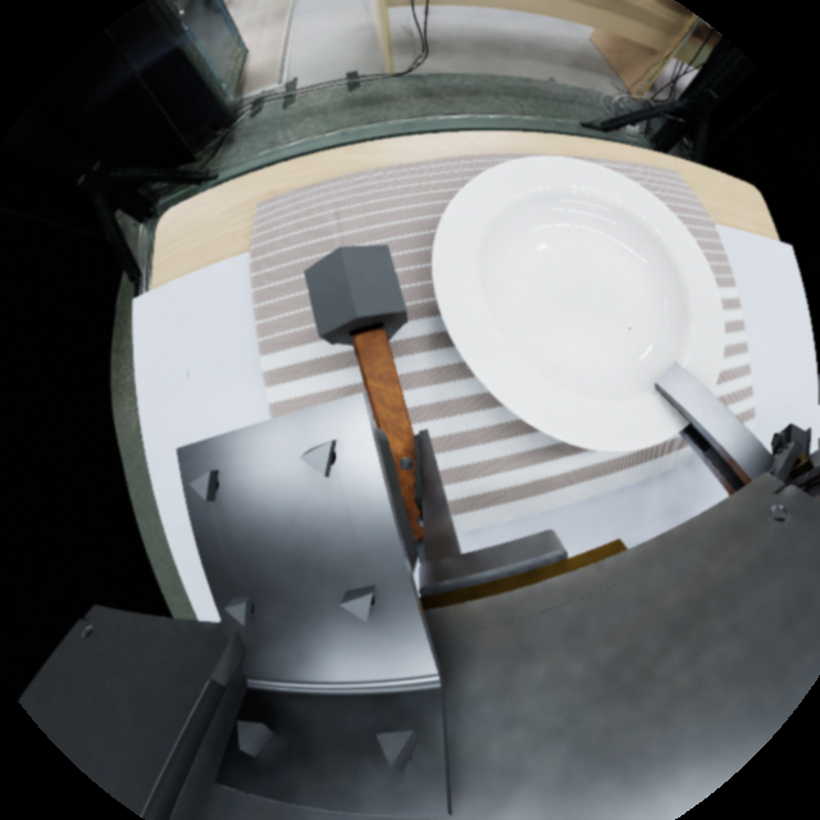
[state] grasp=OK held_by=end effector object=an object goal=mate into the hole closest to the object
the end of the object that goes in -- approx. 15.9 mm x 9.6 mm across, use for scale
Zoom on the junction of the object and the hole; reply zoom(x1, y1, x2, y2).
zoom(300, 280, 490, 470)
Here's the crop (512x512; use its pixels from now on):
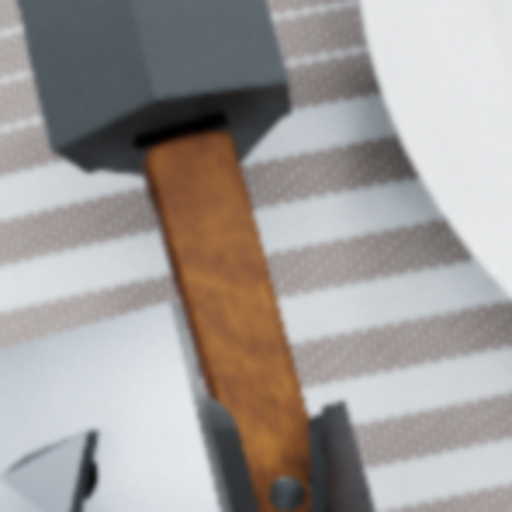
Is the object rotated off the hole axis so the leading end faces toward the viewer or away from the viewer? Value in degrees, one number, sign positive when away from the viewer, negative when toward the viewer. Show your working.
If it were straight, the object would be seen about 77° from end-on
It's seen about 76° from end-on
Its tail end leans 77 - 76 = 1° toward the viewer, so its leading end points away from the viewer
Final answer: +1
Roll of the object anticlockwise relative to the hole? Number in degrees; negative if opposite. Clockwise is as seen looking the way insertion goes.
-8
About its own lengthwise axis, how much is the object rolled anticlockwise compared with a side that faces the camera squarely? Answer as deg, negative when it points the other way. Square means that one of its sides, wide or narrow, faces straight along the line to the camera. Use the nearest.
-3
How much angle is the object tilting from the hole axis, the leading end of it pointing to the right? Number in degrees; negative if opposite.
-1
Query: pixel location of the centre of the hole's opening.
[179, 131]
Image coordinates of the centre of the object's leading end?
[182, 142]
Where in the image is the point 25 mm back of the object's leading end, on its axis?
[222, 283]
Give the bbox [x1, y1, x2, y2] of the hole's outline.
[133, 112, 228, 148]
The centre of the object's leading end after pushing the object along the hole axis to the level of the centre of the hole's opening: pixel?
[178, 127]
